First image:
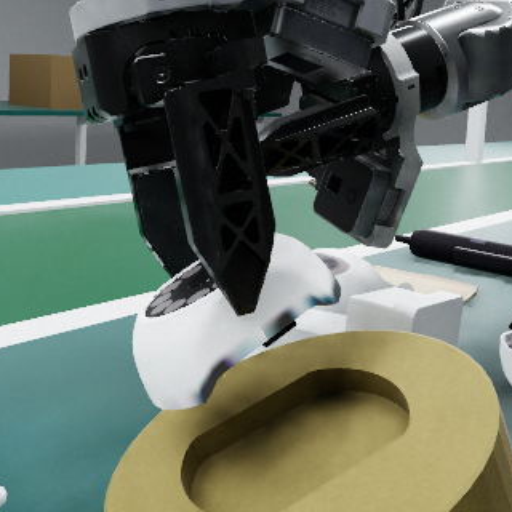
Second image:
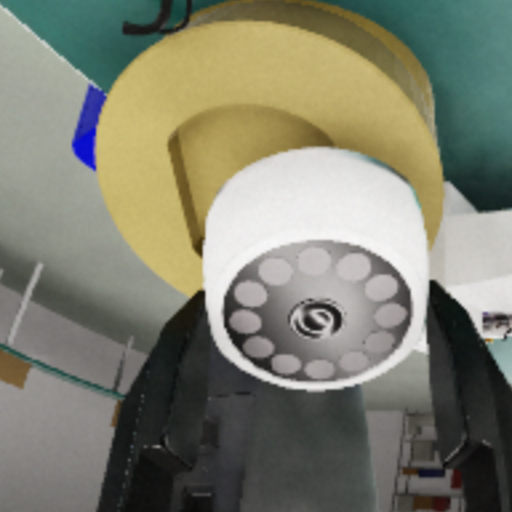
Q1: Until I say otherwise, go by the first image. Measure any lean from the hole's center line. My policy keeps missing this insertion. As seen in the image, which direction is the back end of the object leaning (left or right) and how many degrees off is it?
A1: Left, 10 degrees
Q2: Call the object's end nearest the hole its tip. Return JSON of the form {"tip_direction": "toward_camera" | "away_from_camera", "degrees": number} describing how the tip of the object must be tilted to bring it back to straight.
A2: {"tip_direction": "away_from_camera", "degrees": 6}
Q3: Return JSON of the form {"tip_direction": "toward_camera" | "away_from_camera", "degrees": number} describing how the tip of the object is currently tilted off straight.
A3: {"tip_direction": "toward_camera", "degrees": 6}
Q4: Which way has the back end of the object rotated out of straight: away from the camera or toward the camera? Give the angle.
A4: Away from the camera, 6°
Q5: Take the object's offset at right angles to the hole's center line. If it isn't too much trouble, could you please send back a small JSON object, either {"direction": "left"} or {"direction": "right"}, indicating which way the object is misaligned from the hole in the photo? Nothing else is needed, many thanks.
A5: {"direction": "left"}
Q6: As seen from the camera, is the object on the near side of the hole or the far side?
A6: far
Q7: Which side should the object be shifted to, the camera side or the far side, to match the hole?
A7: The camera side, 28 mm.
